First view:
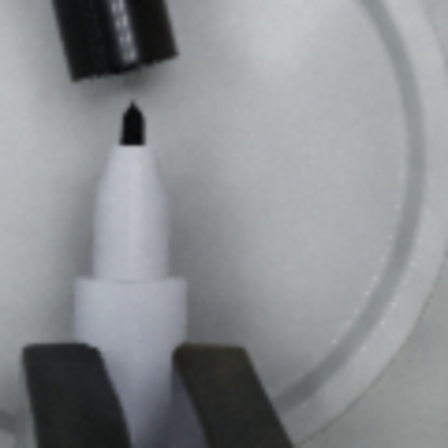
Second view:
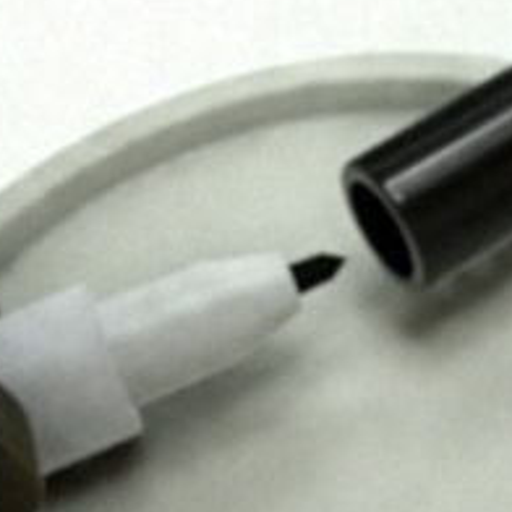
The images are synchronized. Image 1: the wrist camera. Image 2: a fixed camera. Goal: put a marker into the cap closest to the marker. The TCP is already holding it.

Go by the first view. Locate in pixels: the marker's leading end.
[133, 100]

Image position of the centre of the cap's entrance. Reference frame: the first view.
[125, 70]

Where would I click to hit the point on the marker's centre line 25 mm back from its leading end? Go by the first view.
[128, 377]

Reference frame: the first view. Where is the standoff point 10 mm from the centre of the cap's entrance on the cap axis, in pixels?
[151, 179]

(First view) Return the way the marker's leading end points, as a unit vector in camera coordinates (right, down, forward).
[0.01, -1.00, -0.01]

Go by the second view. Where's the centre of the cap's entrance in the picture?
[381, 229]

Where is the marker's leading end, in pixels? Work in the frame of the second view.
[348, 256]

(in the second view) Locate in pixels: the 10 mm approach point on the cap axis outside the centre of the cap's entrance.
[252, 309]

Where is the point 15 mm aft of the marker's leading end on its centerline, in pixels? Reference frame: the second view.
[128, 350]

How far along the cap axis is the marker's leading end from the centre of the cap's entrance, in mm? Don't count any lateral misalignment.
2.8 mm

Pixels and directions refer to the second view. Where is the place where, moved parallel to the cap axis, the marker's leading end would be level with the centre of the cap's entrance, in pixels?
[383, 235]

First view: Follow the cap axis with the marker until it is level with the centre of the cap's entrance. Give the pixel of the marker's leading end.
[126, 70]

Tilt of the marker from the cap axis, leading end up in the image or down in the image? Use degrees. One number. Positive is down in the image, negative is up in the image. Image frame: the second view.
+9

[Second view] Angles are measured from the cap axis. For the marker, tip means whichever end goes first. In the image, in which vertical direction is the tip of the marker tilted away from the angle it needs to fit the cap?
Down

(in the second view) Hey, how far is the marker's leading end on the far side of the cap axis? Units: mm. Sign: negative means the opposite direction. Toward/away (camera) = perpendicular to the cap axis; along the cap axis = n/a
+0.2

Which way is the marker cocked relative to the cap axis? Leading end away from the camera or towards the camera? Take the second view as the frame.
Towards

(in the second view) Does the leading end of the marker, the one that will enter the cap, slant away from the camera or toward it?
toward

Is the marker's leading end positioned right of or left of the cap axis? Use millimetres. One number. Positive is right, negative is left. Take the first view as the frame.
0.0
